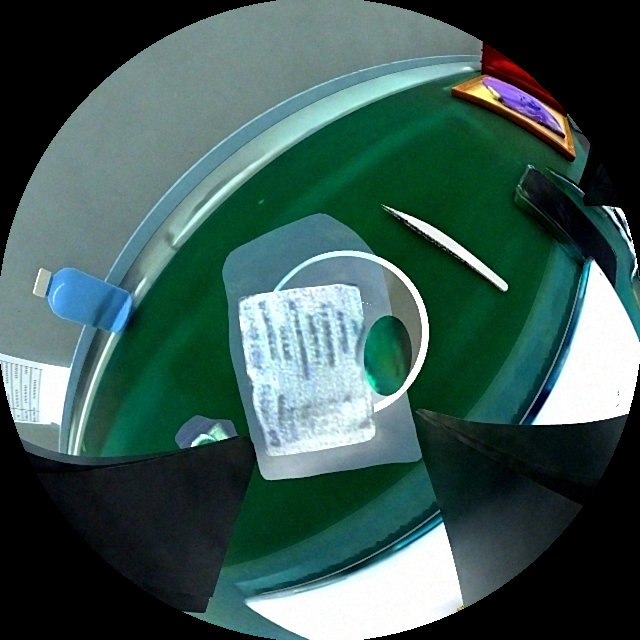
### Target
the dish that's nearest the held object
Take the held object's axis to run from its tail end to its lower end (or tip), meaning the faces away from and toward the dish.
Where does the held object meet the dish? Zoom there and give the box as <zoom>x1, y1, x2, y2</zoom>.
<zoom>170, 160, 530, 520</zoom>
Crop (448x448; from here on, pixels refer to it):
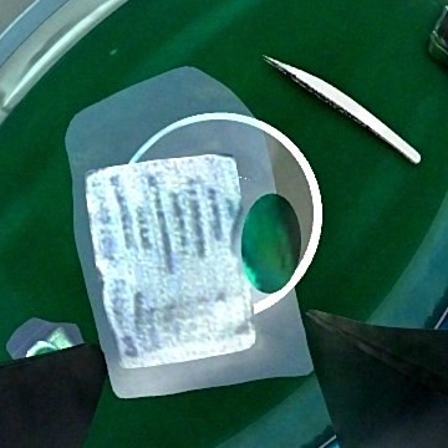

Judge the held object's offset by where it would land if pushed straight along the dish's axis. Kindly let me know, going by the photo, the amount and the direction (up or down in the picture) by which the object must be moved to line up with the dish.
Up, 4.2 mm

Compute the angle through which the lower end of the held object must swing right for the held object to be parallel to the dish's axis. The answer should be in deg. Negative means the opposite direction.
1

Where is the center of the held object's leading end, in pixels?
[174, 222]

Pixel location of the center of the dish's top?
[210, 209]

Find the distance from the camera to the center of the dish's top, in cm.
9.0 cm

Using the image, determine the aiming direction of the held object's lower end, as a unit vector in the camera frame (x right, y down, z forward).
[0.23, 0.22, 0.95]

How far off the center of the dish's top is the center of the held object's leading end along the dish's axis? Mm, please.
Can't tell exactly when looking along the axis: probably 0 to 4 mm. A look from the side would help.

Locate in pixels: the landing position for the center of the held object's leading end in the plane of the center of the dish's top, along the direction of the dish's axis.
[175, 223]
